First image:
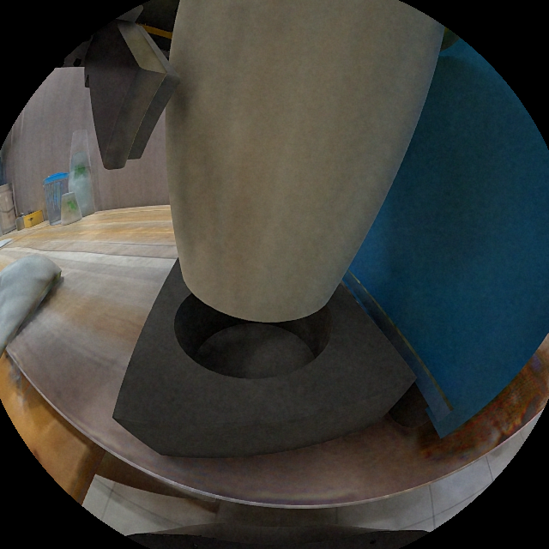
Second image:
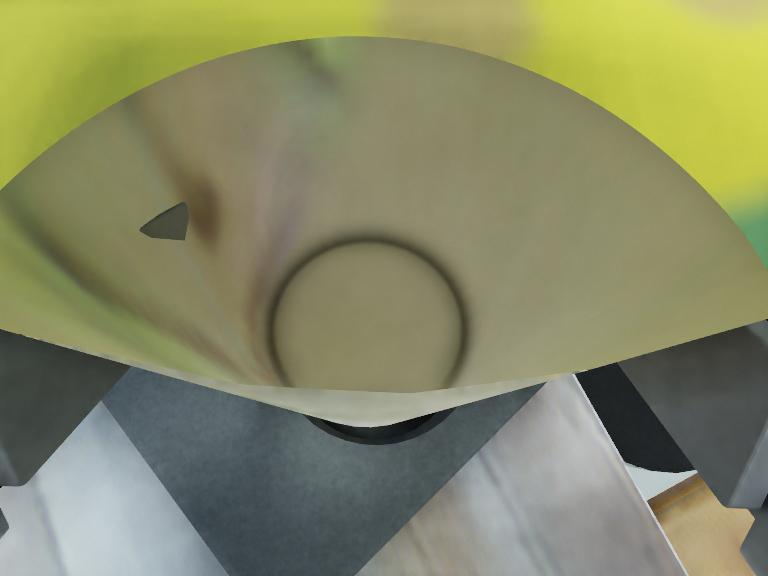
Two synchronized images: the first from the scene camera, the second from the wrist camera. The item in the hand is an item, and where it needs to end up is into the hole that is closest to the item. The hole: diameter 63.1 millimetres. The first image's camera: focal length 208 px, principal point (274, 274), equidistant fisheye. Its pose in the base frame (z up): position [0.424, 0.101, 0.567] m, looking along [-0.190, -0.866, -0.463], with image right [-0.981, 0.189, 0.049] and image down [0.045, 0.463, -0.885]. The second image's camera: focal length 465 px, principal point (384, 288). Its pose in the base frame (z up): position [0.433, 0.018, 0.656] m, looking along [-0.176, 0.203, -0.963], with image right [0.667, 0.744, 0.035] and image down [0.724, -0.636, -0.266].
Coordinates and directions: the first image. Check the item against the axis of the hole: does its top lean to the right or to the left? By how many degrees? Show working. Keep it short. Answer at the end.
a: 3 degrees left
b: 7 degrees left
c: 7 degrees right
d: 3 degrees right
Bottom at (258, 270)
50 mm back along its center line: (286, 125)
If it were straight, that would be at (263, 125)
The difference has a component of 21.8 px to the right
At about 3.37 px/mm, that's 21.8 / 3.37 = 6.5 mm
Its top leans asin(6.5 / 50) = 7° that way, so its bottom points to the left
=> c

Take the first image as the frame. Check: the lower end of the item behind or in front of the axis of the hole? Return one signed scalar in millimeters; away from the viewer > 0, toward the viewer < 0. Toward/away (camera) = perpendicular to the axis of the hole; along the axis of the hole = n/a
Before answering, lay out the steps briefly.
Bottom at (258, 270), hole at (253, 311)
Gap along the axis ≈ 17.2 mm
Pushed straight in, it lands at (258, 308)
Its miss has a component of 3.1 px away from the viewer
Scale that way ≈ 1.51 px/mm
Offset = 3.1 / 1.51 = 2.1 mm
=> +2.1

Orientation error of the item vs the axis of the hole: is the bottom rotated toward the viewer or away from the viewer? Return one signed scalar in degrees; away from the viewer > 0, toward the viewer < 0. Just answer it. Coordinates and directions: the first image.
+5

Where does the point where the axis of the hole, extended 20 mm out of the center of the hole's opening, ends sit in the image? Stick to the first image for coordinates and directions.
(253, 266)

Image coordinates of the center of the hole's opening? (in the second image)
(377, 335)

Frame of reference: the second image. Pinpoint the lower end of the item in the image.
(367, 323)

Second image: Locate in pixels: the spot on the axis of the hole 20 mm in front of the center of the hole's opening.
(378, 322)

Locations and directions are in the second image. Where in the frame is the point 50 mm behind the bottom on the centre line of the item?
(369, 221)

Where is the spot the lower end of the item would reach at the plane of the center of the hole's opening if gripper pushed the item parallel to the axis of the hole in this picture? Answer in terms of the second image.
(367, 334)
